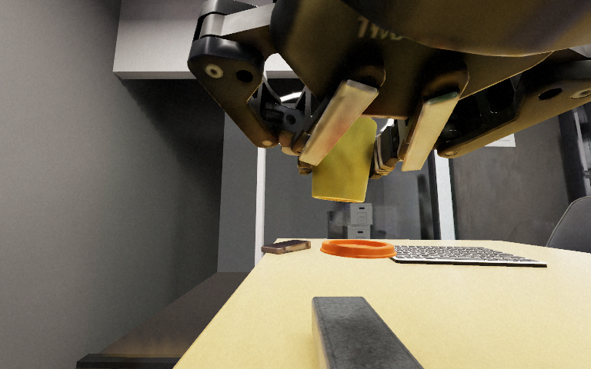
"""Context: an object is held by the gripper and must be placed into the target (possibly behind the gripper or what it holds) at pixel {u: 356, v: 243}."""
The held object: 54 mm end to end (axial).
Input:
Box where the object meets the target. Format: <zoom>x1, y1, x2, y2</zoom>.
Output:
<zoom>260, 70, 460, 270</zoom>
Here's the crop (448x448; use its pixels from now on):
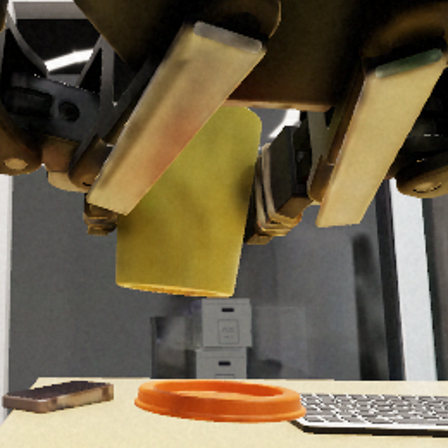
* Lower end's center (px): (173, 290)
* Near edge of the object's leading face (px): (170, 286)
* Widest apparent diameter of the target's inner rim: 128 px
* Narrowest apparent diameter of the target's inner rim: 16 px
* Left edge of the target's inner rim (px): (153, 386)
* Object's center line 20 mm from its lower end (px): (178, 228)
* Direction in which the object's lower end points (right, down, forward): [-0.11, 0.99, -0.11]
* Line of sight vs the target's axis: 83°
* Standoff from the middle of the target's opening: 30.6 mm
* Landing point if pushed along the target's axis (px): (174, 390)
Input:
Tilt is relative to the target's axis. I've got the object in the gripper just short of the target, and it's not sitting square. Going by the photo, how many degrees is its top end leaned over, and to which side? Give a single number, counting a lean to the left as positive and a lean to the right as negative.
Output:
-6°
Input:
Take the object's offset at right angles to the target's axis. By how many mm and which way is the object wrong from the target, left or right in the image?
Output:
12.8 mm left
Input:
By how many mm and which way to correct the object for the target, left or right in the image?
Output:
12.8 mm right
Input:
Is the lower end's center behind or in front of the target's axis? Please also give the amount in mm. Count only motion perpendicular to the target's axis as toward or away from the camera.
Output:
Hard to tell from this view: probably between 23.0 mm in front and 6.0 mm in front. A closer look or another angle would help.
